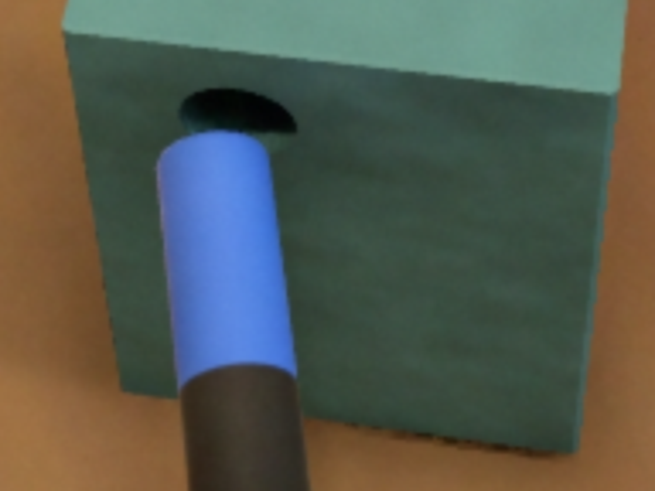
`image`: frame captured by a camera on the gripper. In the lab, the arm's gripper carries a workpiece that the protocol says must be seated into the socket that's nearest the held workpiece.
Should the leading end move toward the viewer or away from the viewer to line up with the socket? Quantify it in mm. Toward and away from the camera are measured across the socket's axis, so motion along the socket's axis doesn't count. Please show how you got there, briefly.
Leading end at [210, 149], socket at [237, 122]
Gap along the axis ≈ 5.0 mm
Pushed straight in, it lands at [219, 103]
Its miss has a component of 14.3 px toward the viewer
Scale that way ≈ 5.7 px/mm
Offset = 14.3 / 5.7 = 2.5 mm
Answer: 2.5 mm away
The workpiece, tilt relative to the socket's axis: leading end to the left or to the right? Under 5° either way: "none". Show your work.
Leading end at [210, 149]
30 mm back along its center line: [245, 452]
If it were straight, that would be at [151, 448]
The difference has a component of 92.5 px to the right
At about 11.79 px/mm, that's 92.5 / 11.79 = 7.8 mm
Its back end leans asin(7.8 / 30) = 15° that way, so its leading end points to the left
Answer: Left
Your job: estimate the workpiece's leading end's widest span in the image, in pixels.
111
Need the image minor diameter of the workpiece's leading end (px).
58
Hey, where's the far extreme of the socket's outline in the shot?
[231, 153]
